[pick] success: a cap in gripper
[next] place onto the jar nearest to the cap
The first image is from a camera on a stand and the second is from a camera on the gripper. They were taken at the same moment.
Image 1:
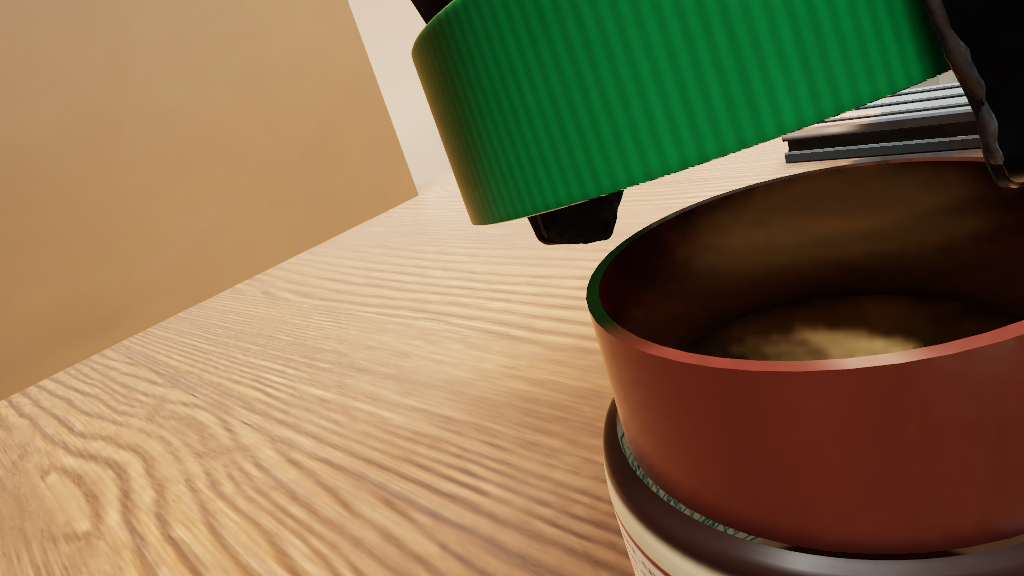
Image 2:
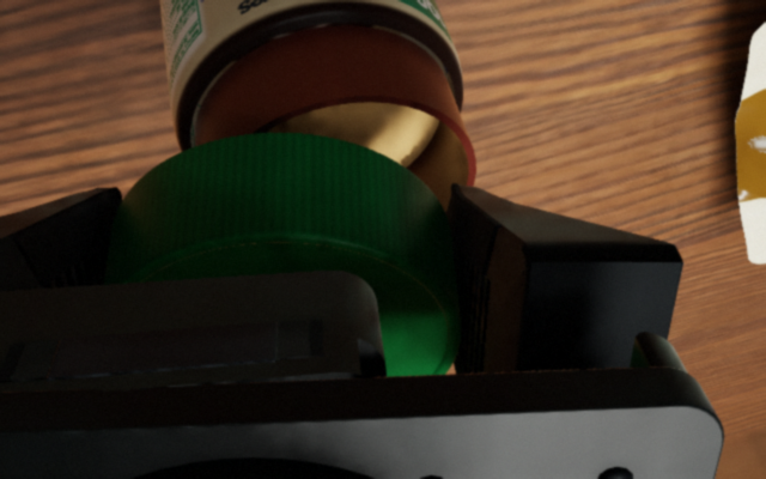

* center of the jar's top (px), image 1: (822,239)
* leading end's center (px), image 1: (708,134)
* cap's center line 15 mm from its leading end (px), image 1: (674,23)
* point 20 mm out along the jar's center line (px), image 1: (798,74)
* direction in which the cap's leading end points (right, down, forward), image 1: [0.35, 0.92, 0.18]
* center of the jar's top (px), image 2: (344,197)
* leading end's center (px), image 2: (284,254)
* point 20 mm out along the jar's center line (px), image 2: (363,271)
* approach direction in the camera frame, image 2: [-0.22, -0.78, 0.58]
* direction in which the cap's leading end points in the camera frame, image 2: [-0.06, -0.77, 0.64]
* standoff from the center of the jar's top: 14 mm
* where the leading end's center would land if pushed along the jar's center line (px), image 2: (274,203)
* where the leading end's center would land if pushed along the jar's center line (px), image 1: (727,228)
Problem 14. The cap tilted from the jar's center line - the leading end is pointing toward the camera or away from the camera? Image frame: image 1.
toward
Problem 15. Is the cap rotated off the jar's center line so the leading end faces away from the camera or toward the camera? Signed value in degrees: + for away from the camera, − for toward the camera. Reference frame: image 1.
-8
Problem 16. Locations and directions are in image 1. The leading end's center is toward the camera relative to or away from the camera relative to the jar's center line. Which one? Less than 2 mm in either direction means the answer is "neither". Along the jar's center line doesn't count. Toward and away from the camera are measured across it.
away
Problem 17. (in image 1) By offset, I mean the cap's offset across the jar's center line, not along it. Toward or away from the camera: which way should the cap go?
Toward the camera
